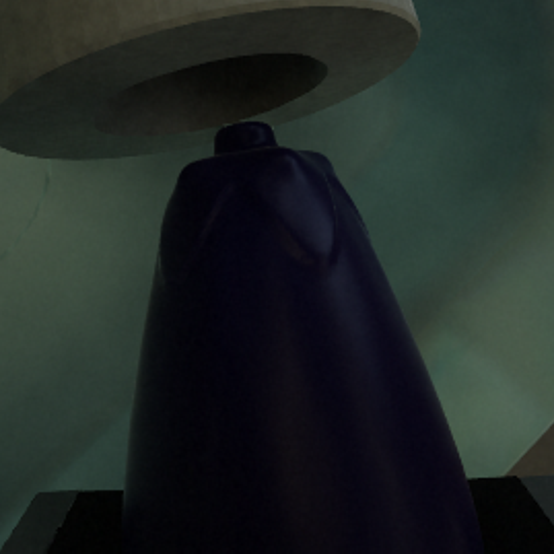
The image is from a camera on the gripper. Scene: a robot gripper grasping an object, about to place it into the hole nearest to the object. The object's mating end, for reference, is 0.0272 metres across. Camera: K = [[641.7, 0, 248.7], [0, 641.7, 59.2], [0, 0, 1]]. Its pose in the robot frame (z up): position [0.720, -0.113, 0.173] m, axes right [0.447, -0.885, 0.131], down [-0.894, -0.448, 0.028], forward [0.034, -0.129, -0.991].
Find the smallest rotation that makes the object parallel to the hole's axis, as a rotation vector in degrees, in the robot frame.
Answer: [0, 3, 5]
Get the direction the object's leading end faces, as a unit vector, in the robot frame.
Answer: [0.80, 0.52, -0.32]
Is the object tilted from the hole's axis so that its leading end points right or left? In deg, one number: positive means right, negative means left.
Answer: +5
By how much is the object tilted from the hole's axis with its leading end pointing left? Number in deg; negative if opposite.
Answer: -5
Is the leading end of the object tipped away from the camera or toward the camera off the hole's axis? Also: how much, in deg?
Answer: Toward, 2°
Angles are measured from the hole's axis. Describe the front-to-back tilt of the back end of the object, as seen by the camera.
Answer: Leaning away from the camera
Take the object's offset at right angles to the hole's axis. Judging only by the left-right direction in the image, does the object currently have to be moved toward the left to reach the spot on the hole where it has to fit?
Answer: Yes
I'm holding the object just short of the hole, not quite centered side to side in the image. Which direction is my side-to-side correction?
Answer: Leftward.
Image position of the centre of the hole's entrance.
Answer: [212, 100]
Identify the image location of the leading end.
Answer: [242, 123]
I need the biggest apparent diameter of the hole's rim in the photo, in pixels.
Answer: 241 px
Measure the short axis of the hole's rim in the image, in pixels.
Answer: 65 px
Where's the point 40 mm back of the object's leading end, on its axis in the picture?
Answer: [295, 500]
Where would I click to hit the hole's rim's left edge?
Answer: [93, 127]
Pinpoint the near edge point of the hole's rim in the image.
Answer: [200, 63]
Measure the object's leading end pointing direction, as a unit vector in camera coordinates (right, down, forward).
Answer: [-0.14, -0.95, 0.27]
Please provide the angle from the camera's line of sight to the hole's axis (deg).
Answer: 75°
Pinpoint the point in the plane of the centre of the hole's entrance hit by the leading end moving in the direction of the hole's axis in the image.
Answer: [235, 93]
